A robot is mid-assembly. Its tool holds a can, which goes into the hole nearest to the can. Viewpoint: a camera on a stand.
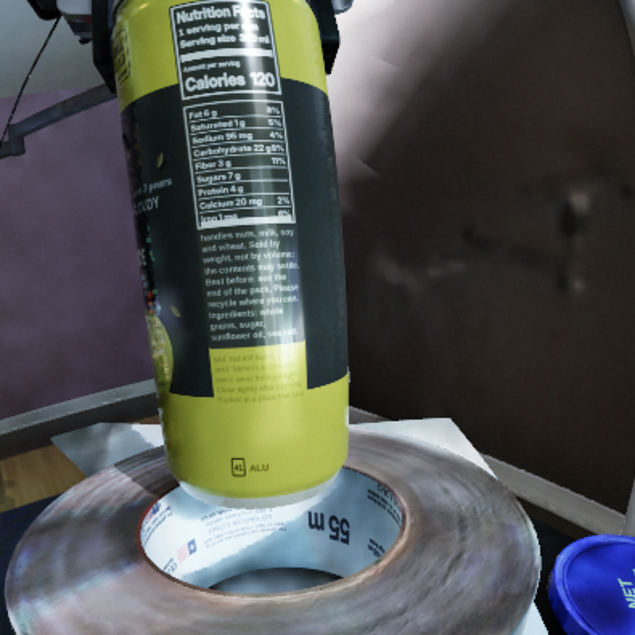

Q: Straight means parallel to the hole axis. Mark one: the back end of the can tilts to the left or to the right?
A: right

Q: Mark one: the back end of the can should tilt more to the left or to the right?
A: left

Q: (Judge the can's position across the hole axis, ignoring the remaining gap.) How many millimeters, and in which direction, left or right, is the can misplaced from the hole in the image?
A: 2.5 mm, left

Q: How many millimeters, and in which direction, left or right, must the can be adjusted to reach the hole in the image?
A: 2.5 mm, right

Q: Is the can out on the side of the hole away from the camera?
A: Yes
